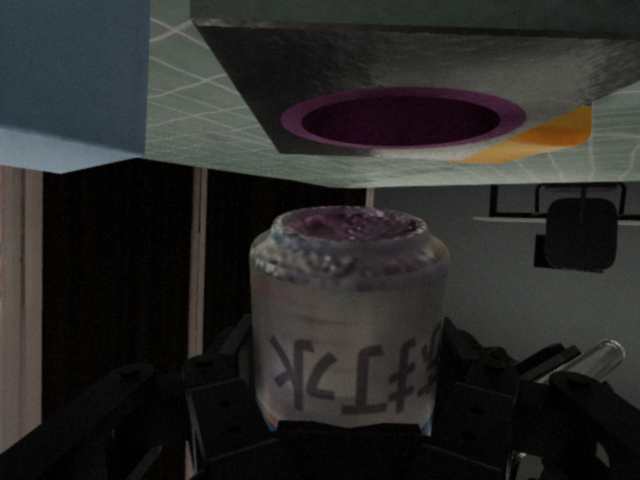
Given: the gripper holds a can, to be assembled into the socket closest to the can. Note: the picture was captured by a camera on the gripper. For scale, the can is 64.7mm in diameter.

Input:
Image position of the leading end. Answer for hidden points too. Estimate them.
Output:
(349, 220)

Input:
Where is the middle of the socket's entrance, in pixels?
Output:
(395, 127)

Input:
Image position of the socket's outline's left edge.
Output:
(302, 126)

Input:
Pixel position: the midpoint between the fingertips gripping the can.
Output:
(344, 339)

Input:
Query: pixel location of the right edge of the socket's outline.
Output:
(495, 127)

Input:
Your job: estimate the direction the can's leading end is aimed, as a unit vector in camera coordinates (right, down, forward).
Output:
[0.01, -0.96, -0.28]

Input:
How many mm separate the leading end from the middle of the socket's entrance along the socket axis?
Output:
33.6 mm

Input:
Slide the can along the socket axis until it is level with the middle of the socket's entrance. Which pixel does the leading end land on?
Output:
(353, 115)

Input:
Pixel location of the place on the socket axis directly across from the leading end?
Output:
(391, 221)

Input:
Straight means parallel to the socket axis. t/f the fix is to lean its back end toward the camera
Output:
true

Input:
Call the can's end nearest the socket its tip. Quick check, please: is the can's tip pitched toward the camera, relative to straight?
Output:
Yes

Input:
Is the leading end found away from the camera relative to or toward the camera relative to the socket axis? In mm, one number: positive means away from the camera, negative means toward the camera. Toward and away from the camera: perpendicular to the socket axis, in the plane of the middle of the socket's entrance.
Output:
-15.4

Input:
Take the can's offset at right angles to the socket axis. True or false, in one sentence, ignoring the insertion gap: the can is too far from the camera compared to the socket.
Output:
False, it is not too far from the camera.

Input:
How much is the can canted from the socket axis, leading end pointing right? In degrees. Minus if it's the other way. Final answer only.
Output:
0
